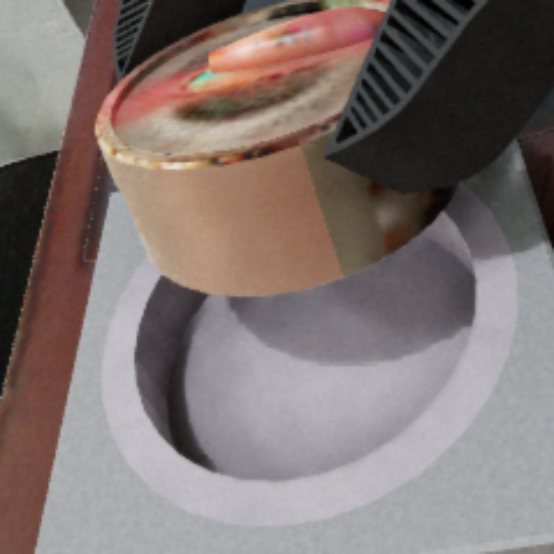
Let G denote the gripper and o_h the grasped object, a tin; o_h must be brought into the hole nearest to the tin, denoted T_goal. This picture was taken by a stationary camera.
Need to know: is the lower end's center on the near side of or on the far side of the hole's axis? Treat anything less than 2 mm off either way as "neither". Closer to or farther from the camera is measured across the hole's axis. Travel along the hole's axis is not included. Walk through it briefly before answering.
Lower end at (299, 189), hole at (296, 304)
Gap along the axis ≈ 9.4 mm
Pushed straight in, it lands at (312, 216)
Its miss has a component of 70.9 px to the far side
Scale that way ≈ 3.22 px/mm
Offset = 70.9 / 3.22 = 22.0 mm
Answer: far side

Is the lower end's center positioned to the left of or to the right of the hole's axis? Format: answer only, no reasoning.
right

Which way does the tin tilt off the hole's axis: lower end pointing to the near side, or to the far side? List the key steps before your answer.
If it were straight, the tin would be seen about 49° from end-on
It's seen about 60° from end-on
Its rear end leans 60 - 49 = 11° to the far side, so its lower end points to the near side
Answer: near side

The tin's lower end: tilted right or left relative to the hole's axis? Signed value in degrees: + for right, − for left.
-7
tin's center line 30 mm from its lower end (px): (262, 77)
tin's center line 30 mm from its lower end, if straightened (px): (253, 94)
